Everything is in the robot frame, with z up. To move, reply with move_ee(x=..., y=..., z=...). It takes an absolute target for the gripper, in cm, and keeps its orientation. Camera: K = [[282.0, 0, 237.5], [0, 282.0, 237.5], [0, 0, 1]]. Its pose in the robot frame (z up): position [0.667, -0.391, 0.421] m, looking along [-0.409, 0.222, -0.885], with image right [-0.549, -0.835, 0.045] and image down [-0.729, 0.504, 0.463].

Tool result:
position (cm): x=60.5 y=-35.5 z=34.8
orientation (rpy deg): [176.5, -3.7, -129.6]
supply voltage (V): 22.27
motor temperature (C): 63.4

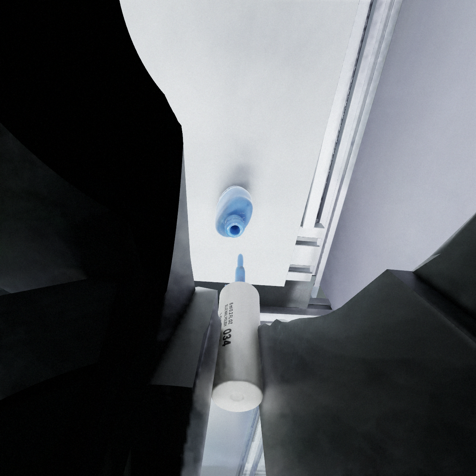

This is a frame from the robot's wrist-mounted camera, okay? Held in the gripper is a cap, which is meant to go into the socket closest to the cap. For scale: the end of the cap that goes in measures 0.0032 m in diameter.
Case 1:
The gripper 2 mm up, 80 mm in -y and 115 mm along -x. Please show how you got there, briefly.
Now at x=60.5 y=-35.5 z=34.8
Move by x=-11.5 y=-8.0 z=0.2
x: 60.5 - 11.5 = 49.0
y: -35.5 - 8.0 = -43.5
z: 34.8 + 0.2 = 35.0
So: move_ee(x=49.0, y=-43.5, z=35.0)
